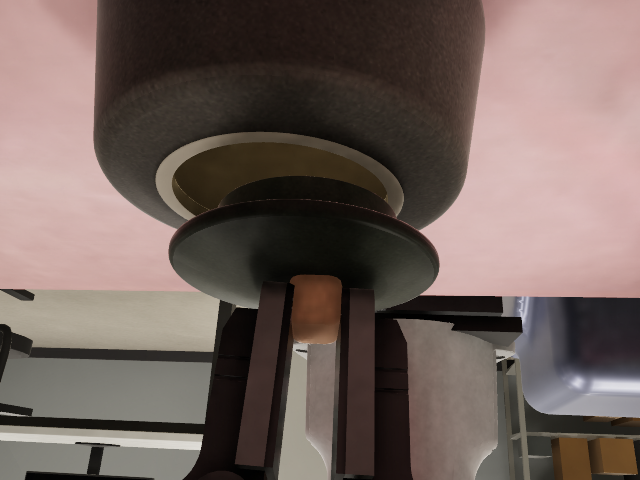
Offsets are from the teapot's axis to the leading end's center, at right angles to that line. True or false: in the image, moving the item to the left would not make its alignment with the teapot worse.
True
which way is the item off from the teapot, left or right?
right
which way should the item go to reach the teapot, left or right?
left
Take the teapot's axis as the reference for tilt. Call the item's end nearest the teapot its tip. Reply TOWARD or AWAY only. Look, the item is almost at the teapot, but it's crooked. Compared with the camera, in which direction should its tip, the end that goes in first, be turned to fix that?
TOWARD
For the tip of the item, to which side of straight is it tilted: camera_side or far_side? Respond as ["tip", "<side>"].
["tip", "far_side"]
